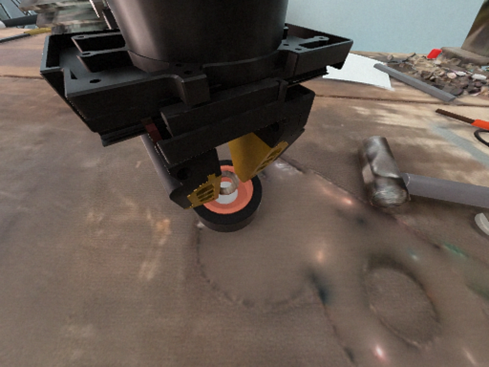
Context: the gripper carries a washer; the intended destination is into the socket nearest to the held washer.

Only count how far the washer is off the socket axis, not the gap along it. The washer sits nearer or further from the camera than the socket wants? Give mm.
Further, 1.9 mm.
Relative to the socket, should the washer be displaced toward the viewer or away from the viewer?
Toward the viewer
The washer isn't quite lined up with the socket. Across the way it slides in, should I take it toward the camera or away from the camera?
toward
